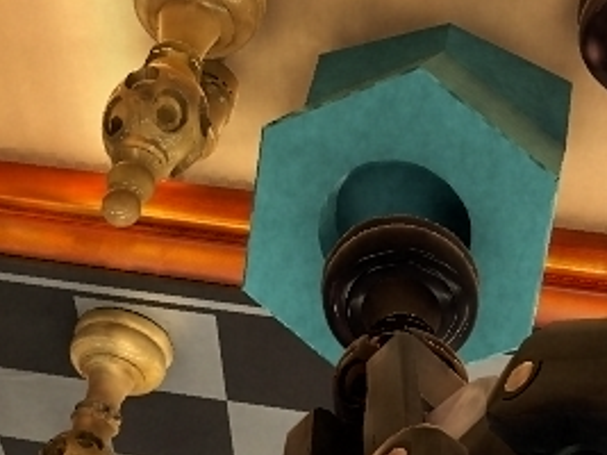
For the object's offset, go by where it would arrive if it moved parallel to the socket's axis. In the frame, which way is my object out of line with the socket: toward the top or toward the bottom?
bottom

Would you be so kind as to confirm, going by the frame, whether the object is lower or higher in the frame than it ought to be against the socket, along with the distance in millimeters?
Lower, 5.7 mm

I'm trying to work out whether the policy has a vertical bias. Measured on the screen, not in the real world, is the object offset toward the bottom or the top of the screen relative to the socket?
Bottom

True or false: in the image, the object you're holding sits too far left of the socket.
False

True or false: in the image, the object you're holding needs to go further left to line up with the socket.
True

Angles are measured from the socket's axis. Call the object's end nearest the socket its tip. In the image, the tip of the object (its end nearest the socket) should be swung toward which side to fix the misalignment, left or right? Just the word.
right

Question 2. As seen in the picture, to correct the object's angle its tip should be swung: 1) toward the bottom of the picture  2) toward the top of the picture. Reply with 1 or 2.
1

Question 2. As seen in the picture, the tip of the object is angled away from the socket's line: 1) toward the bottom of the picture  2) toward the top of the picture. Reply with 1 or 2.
2
